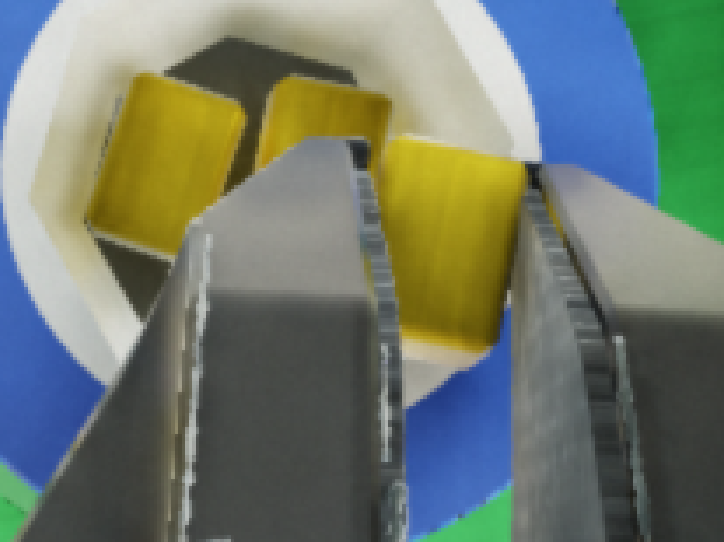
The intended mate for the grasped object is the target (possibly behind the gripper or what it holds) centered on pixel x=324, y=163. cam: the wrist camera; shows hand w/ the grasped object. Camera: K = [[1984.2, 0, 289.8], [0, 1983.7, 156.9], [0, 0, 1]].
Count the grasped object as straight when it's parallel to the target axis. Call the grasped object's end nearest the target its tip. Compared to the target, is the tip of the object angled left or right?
Right.
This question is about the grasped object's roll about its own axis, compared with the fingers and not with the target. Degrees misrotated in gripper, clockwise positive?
+9.0°
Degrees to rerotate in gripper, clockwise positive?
-9.0°
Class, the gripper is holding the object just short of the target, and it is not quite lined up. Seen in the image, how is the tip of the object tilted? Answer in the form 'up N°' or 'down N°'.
down 7.8°
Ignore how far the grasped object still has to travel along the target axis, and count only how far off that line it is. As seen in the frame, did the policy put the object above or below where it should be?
Below
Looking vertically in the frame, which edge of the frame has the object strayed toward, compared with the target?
The bottom edge
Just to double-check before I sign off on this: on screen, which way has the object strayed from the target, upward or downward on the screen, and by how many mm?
Downward, 7 mm
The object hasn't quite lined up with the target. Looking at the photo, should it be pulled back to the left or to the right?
It should be pulled back to the left.
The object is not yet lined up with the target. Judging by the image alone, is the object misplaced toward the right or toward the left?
Toward the right
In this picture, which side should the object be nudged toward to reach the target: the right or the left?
It should be nudged toward the left.
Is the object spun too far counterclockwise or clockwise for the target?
Clockwise
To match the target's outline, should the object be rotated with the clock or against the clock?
against
